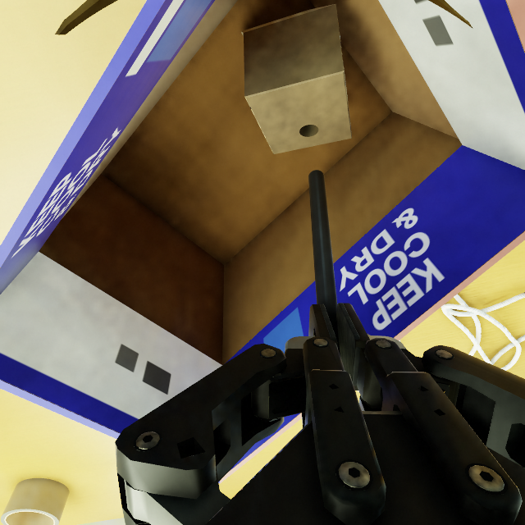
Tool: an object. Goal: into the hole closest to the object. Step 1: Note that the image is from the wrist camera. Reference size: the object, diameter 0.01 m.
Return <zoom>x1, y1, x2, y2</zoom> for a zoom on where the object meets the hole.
<zoom>250, 100, 390, 240</zoom>
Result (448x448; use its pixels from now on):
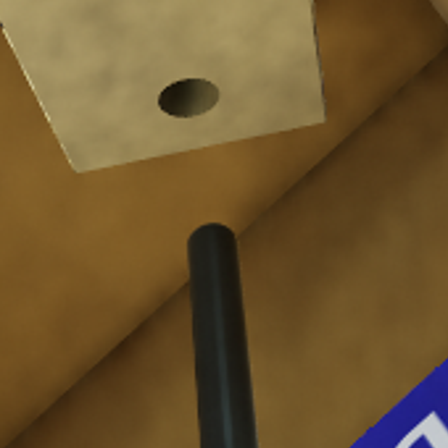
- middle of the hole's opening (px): (188,98)
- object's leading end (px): (211,235)
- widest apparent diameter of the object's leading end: 47 px
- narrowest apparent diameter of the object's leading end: 34 px
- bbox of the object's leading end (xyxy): [187, 217, 234, 252]
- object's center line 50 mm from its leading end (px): (228,439)
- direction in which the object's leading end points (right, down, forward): [0.02, -0.84, 0.54]
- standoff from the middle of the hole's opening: 33 mm
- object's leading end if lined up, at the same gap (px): (200,240)
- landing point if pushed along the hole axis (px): (199,91)
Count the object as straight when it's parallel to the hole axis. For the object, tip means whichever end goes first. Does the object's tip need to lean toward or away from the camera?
It needs to lean toward the camera.
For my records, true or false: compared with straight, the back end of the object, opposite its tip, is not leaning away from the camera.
True
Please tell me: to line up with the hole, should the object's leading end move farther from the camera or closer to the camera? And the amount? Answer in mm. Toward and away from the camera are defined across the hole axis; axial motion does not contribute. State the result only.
farther, 2 mm
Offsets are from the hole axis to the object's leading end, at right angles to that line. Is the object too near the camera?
Yes
